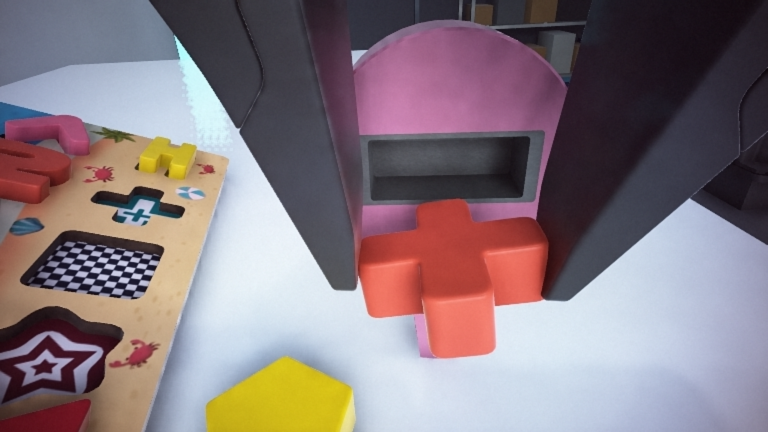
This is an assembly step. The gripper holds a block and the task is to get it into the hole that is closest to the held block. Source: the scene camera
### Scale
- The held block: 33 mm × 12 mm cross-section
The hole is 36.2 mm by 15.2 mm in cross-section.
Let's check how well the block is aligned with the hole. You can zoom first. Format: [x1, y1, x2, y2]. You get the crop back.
[230, 60, 580, 410]
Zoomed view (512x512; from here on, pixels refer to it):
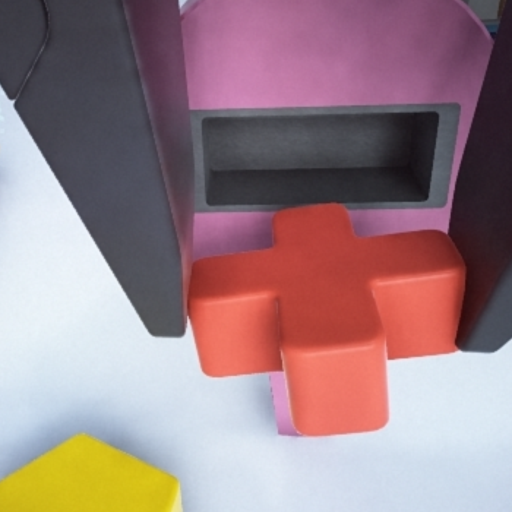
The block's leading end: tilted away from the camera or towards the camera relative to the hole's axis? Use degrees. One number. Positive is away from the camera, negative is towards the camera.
1
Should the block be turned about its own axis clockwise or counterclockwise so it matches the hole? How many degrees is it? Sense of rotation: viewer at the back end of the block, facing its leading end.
7° clockwise
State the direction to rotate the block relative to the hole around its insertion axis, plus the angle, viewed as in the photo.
clockwise, 7°
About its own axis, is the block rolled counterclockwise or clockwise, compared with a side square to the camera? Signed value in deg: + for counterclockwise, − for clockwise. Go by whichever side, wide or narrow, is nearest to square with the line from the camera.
-3
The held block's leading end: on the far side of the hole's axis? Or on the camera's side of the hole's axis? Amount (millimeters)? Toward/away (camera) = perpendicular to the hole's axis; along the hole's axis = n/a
7.7 mm to the far side
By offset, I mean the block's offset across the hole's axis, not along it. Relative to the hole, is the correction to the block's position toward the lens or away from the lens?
Toward the lens
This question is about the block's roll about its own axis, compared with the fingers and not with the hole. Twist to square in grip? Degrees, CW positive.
+12°
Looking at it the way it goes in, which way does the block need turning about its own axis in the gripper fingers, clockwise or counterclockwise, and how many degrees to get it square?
12° clockwise
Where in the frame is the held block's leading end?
(311, 240)
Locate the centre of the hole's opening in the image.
(317, 160)
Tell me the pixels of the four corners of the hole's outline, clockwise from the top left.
(200, 117), (440, 111), (428, 201), (206, 205)
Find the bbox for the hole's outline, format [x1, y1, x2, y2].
[200, 111, 440, 205]
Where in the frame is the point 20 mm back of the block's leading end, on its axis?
(325, 319)
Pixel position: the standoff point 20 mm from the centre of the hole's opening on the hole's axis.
(333, 220)
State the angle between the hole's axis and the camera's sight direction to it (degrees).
24
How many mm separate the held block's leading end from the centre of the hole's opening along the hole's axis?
10.7 mm
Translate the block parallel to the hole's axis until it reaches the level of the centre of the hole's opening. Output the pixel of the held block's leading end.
(305, 207)
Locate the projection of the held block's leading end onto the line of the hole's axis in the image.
(325, 189)
